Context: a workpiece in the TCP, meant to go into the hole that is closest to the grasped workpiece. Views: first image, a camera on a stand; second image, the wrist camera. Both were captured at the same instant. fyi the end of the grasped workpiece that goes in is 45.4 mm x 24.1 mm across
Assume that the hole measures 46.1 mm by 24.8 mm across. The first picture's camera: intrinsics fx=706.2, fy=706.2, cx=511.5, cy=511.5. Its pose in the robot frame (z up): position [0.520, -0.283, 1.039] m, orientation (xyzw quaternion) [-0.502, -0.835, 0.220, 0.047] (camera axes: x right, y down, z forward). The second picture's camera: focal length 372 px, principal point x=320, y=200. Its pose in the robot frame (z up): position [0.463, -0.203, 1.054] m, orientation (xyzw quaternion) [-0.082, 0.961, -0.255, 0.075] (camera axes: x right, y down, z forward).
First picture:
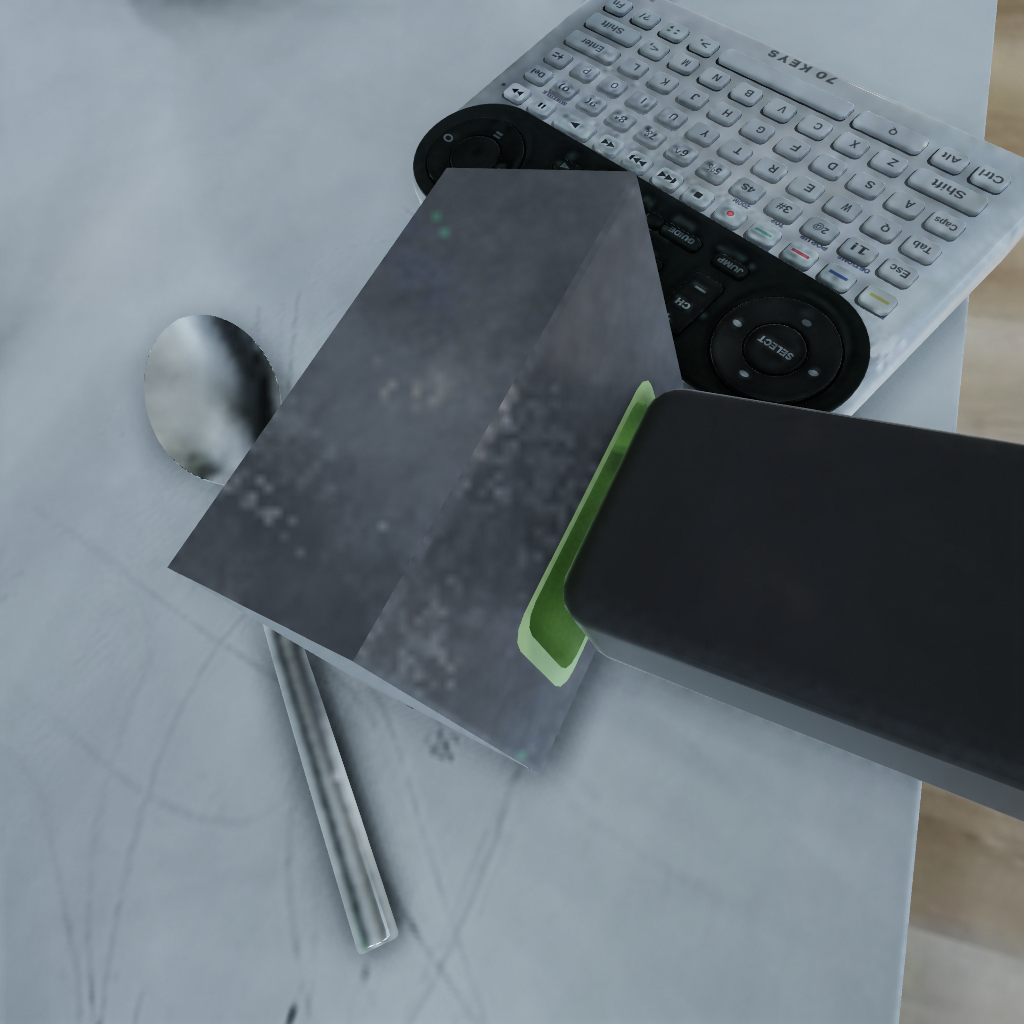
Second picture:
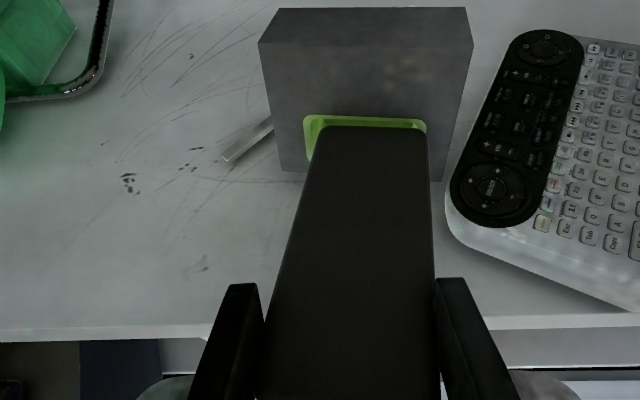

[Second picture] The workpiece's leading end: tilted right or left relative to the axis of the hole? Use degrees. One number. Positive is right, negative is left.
0
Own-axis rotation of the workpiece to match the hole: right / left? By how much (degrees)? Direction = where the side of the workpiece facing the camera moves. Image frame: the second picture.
0°
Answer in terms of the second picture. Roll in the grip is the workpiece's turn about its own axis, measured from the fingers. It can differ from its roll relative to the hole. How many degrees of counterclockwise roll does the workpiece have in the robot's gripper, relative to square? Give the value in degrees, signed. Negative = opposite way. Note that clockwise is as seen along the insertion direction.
-1
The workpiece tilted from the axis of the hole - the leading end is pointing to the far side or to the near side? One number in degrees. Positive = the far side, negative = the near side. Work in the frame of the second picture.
1
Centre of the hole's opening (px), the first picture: x=603, y=535
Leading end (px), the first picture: x=618, y=516
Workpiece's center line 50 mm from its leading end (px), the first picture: x=936, y=603
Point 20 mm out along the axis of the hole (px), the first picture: x=713, y=569
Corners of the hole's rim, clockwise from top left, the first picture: x=641, y=389, x=664, y=466, x=567, y=674, x=523, y=626
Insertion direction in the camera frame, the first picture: [-0.83, -0.26, 0.50]
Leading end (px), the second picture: x=372, y=145
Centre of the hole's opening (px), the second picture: x=362, y=143
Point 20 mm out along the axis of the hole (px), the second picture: x=358, y=174
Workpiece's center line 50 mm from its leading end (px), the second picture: x=362, y=233
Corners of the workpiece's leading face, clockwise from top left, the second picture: x=325, y=122, x=423, y=126, x=417, y=167, x=327, y=162
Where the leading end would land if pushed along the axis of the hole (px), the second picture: x=372, y=144
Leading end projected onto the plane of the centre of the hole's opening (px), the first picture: x=613, y=514
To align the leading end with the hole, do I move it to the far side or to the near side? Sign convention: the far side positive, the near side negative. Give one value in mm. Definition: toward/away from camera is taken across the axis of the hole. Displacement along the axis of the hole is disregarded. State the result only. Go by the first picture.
-1.7
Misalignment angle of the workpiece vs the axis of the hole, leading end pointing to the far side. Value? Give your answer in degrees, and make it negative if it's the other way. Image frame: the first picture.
1
